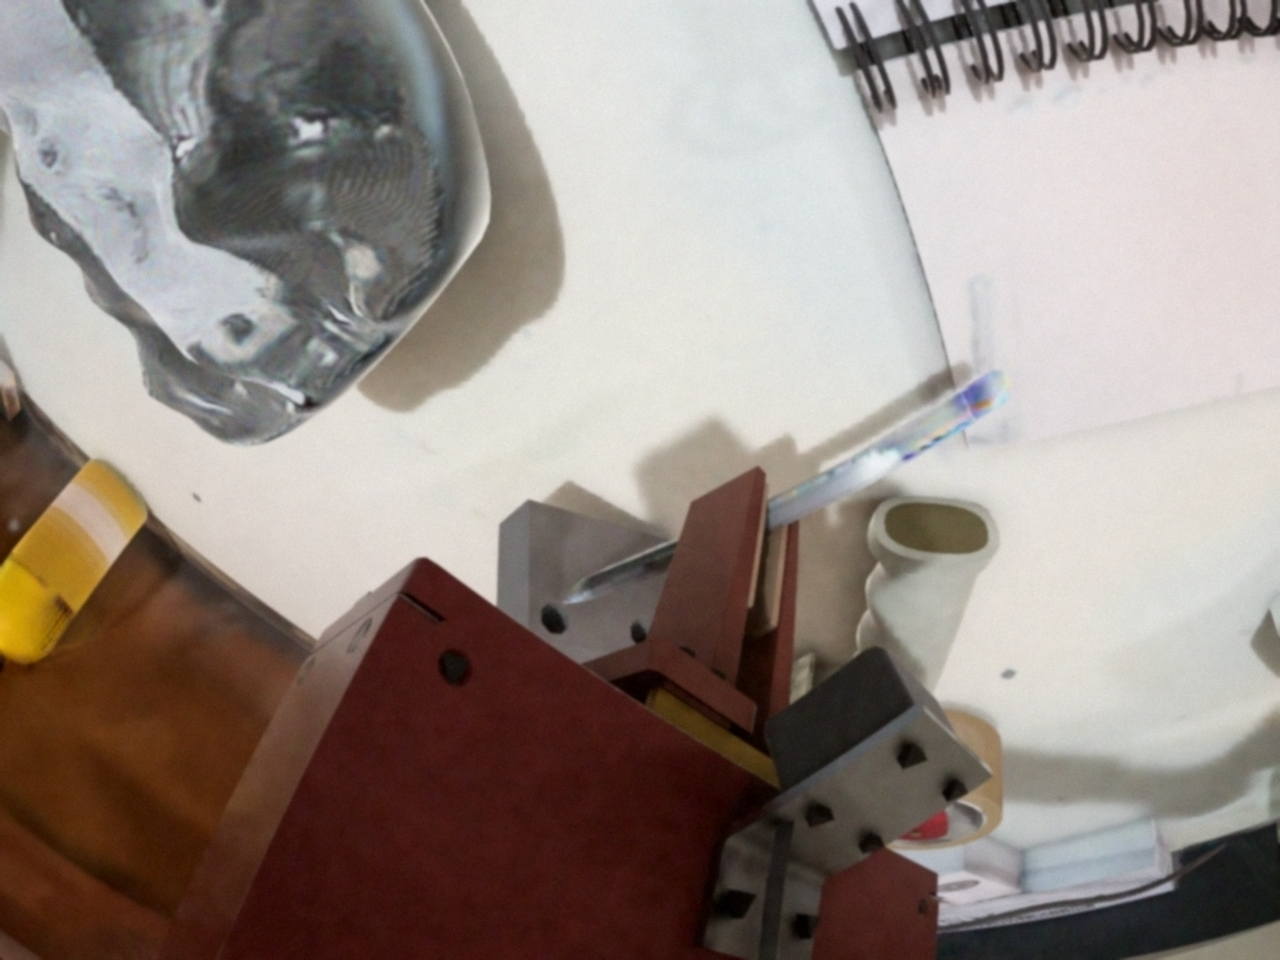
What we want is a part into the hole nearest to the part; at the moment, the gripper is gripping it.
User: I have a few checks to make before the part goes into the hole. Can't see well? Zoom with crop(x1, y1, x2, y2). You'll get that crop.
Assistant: crop(510, 550, 610, 650)
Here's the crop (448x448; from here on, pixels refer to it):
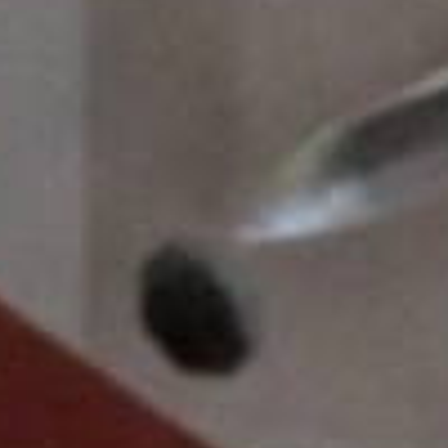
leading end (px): (231, 229)
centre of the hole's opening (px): (202, 307)
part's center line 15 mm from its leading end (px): (357, 172)
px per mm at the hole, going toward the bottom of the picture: 13.3
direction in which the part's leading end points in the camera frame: [-0.68, 0.40, 0.61]
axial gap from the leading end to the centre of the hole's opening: 3.6 mm
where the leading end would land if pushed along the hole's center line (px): (206, 243)
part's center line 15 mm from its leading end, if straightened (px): (343, 165)
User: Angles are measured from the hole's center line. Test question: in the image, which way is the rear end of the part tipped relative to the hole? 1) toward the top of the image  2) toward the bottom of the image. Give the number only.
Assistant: 2
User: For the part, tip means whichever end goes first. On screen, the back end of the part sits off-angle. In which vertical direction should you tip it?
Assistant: Up
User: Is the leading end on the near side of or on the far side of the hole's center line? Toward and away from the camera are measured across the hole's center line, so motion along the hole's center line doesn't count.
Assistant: far side
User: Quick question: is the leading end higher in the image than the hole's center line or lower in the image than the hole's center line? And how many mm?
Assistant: higher, 4.0 mm
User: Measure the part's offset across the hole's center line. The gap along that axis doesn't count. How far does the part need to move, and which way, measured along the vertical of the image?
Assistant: 4.0 mm toward the bottom
